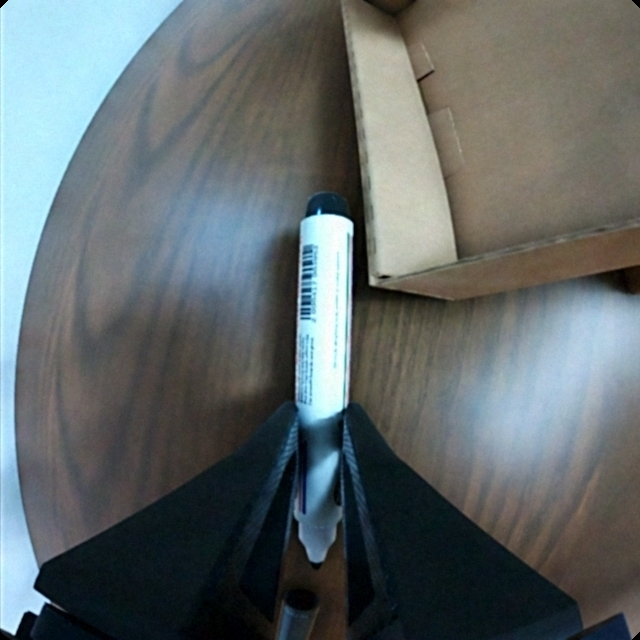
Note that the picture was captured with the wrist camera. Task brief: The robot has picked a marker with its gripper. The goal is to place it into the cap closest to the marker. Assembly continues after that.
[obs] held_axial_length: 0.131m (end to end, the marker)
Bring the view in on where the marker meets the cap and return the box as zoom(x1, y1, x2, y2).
zoom(250, 500, 390, 640)
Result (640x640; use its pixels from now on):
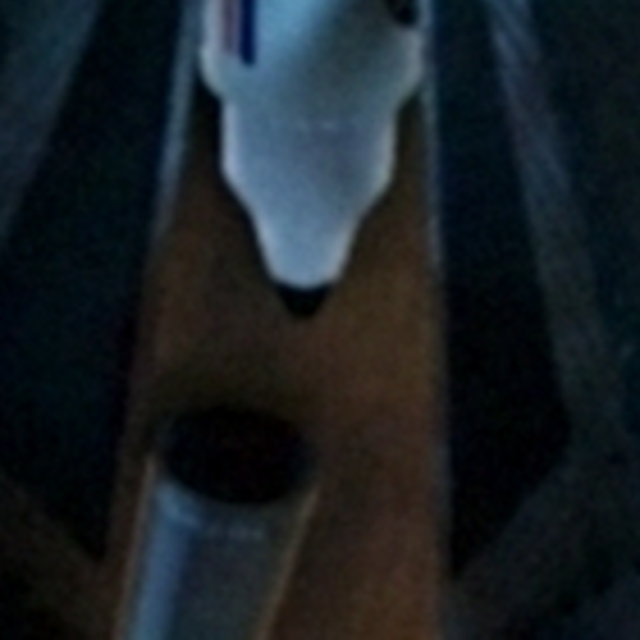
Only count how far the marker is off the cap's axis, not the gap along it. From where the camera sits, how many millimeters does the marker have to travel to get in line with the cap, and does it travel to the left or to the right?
2 mm, to the left
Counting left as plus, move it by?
2 mm
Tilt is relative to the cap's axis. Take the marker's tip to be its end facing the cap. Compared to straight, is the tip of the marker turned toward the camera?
No
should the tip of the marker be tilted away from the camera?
no
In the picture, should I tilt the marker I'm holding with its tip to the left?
Yes
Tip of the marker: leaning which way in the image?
Right
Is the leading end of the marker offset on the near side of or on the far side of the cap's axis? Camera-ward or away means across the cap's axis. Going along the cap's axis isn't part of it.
near side
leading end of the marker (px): (302, 316)
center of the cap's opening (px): (237, 454)
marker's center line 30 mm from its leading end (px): (312, 40)
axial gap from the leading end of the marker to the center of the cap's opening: 22 mm
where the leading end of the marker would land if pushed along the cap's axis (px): (259, 479)
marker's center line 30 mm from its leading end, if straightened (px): (372, 26)
